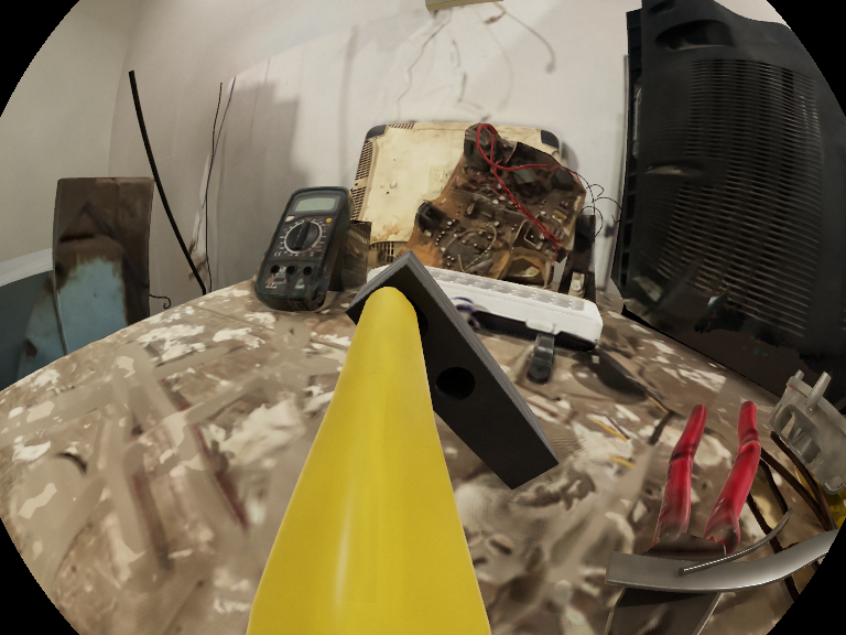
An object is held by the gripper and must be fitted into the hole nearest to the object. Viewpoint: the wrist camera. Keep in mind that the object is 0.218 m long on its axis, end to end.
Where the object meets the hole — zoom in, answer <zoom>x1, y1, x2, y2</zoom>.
<zoom>340, 230, 560, 450</zoom>
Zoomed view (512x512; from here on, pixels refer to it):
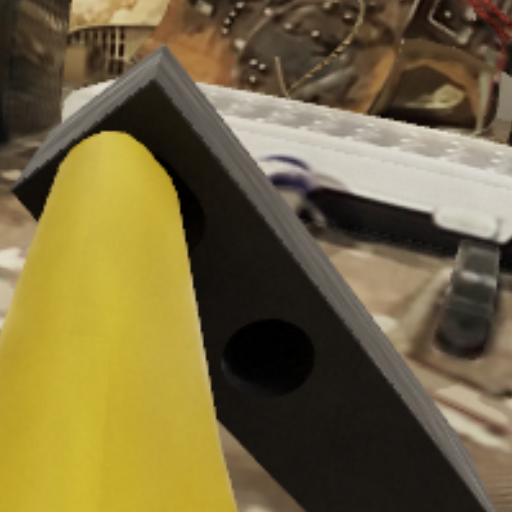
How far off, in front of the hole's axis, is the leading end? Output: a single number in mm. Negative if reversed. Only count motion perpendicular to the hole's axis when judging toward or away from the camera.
4
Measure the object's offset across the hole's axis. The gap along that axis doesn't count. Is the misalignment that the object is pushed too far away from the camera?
No
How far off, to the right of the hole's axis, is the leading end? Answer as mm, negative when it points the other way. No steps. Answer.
-4
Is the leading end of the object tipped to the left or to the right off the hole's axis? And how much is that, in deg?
4 degrees left
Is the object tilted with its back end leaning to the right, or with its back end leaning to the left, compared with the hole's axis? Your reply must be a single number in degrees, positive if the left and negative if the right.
-4
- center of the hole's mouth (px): [143, 211]
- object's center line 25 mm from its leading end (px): [110, 276]
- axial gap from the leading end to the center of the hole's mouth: 3 mm
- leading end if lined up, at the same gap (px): [142, 219]
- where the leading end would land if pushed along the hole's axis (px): [120, 177]
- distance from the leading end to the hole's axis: 6 mm
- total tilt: 4 degrees
